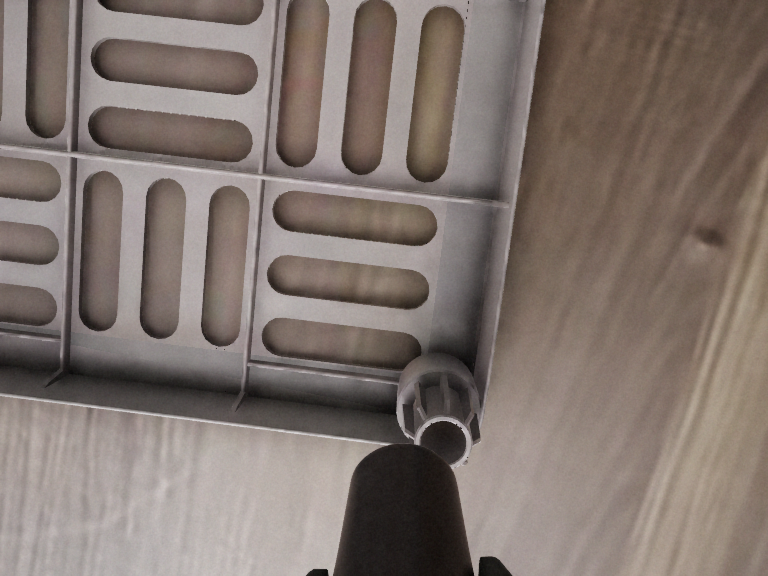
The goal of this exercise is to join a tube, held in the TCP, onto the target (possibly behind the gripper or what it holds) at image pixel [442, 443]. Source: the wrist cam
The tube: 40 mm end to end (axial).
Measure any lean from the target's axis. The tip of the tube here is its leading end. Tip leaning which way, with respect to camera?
Toward the camera.

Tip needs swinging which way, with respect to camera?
Away from the camera.

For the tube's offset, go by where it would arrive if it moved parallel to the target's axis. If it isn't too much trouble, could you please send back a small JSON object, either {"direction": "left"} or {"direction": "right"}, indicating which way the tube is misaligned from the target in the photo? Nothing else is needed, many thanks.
{"direction": "left"}

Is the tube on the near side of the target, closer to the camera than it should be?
No
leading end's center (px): [403, 484]
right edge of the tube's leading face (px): [456, 482]
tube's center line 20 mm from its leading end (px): [403, 558]
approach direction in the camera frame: [0.04, -0.14, 0.99]
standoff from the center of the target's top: 18.8 mm
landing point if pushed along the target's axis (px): [404, 447]
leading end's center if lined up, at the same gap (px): [448, 478]
